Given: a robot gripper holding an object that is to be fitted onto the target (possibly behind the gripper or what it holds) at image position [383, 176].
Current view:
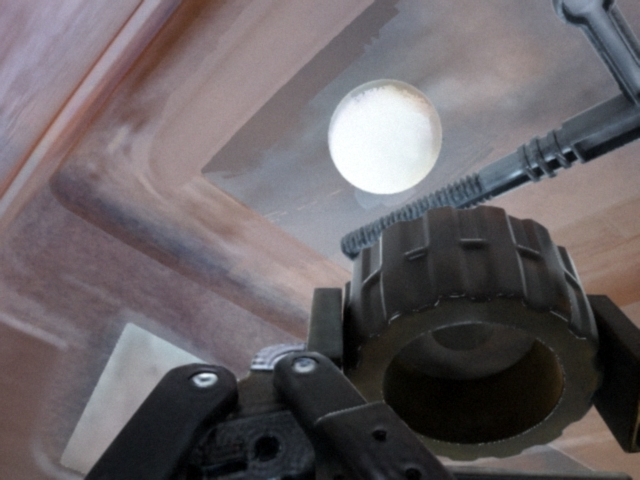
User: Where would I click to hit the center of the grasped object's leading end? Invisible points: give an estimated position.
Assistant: (457, 297)
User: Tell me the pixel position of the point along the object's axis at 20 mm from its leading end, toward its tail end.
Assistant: (465, 351)
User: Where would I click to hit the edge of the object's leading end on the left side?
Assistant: (344, 301)
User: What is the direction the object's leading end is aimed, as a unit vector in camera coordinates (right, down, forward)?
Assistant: [0.08, -0.58, 0.81]
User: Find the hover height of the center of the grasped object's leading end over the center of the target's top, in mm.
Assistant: 39.8
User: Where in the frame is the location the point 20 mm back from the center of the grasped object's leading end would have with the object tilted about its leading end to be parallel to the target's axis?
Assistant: (462, 363)
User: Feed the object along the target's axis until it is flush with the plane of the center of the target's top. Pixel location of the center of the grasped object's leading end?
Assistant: (449, 193)
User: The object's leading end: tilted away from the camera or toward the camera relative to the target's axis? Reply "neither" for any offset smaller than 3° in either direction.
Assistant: Away
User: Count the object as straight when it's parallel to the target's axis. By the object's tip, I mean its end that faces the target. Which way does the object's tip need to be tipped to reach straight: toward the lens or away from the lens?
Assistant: Toward the lens, by 14°.
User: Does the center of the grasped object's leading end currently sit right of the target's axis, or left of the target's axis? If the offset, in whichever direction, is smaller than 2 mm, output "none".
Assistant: Right
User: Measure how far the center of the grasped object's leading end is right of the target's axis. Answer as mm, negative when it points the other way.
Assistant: +19.7
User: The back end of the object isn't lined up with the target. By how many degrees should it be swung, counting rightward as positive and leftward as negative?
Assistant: -2°
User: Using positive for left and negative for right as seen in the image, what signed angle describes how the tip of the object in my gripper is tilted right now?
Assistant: 2°
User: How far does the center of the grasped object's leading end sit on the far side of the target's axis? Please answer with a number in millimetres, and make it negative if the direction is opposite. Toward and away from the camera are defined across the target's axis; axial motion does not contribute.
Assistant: +8.6
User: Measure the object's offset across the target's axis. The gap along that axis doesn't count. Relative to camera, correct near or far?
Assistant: Near
